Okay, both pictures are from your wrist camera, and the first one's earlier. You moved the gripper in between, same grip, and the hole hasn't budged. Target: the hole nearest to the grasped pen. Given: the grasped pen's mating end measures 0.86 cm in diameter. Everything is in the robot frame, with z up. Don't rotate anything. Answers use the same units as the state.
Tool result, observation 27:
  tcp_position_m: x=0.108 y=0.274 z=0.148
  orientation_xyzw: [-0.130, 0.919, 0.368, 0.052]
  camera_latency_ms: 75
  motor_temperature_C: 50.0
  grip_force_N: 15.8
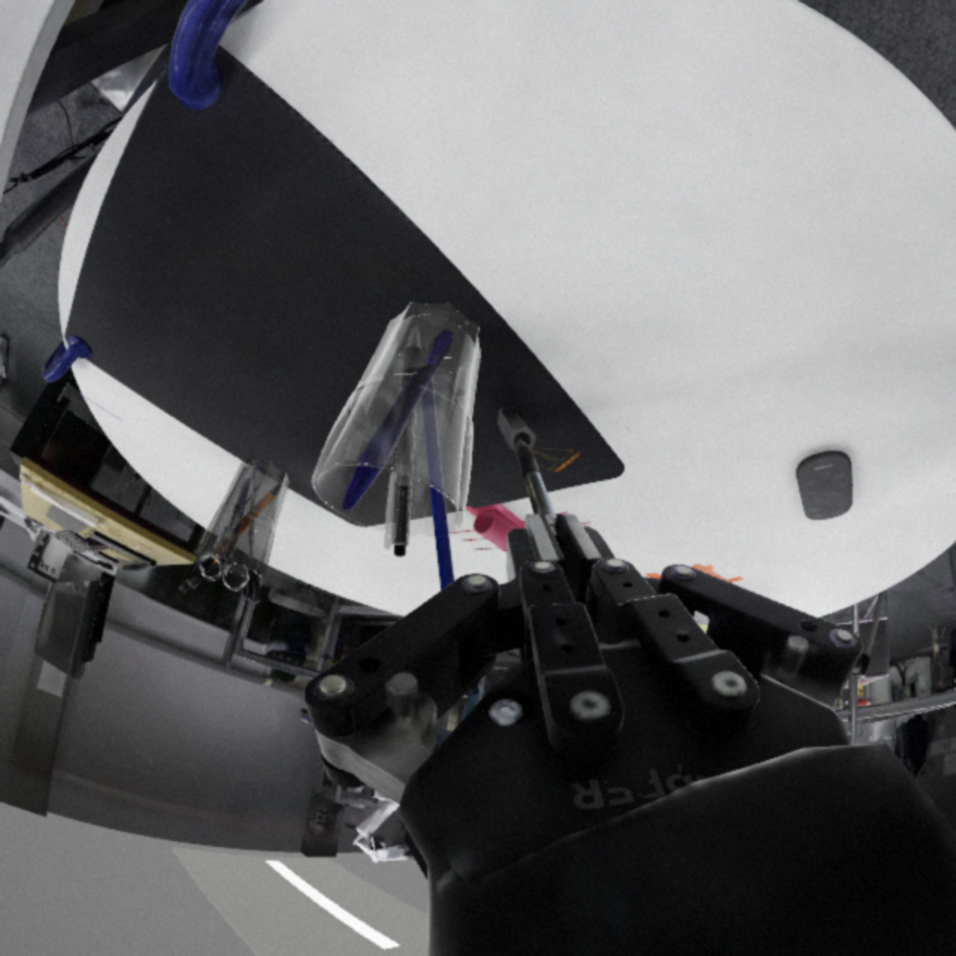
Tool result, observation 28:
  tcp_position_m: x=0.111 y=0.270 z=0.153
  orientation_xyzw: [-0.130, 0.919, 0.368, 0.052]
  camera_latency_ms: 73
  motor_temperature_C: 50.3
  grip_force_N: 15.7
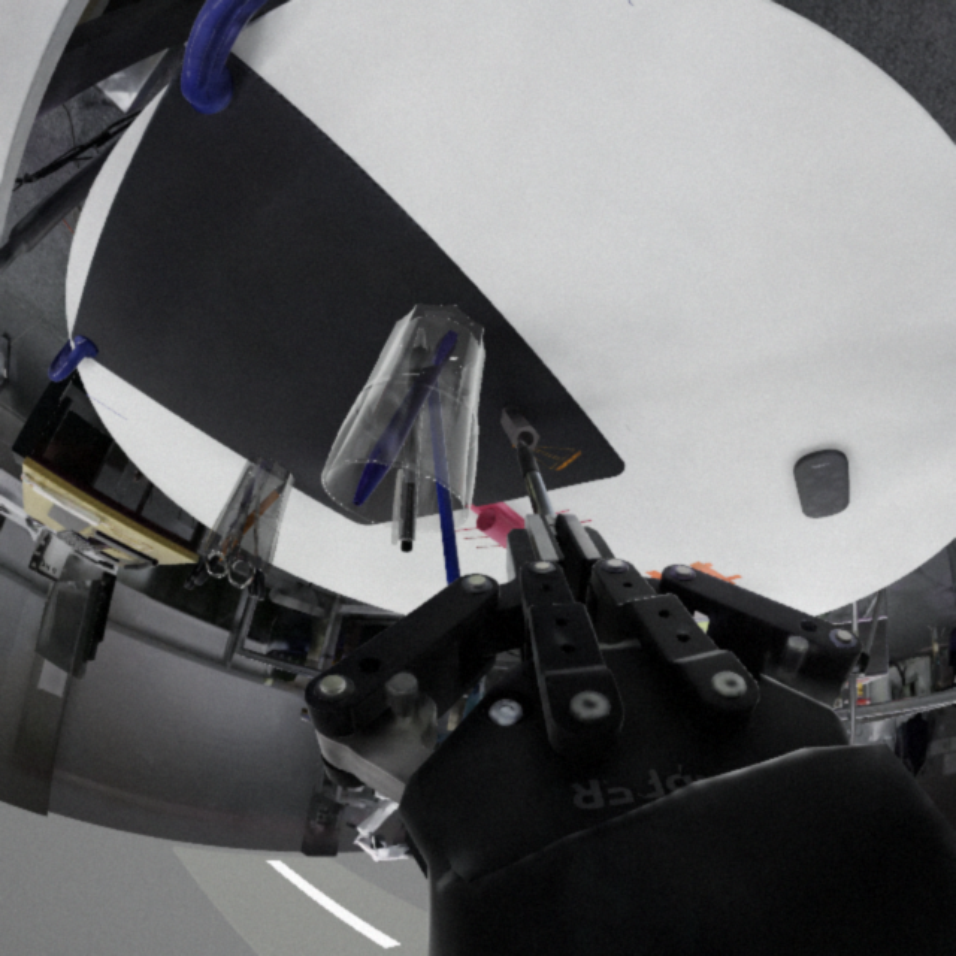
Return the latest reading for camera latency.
73 ms
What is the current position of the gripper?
x=0.111 y=0.270 z=0.153
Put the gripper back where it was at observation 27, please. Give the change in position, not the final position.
x=-0.003 y=0.004 z=-0.005
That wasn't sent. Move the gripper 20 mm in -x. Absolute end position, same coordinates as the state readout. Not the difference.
x=0.091 y=0.270 z=0.153
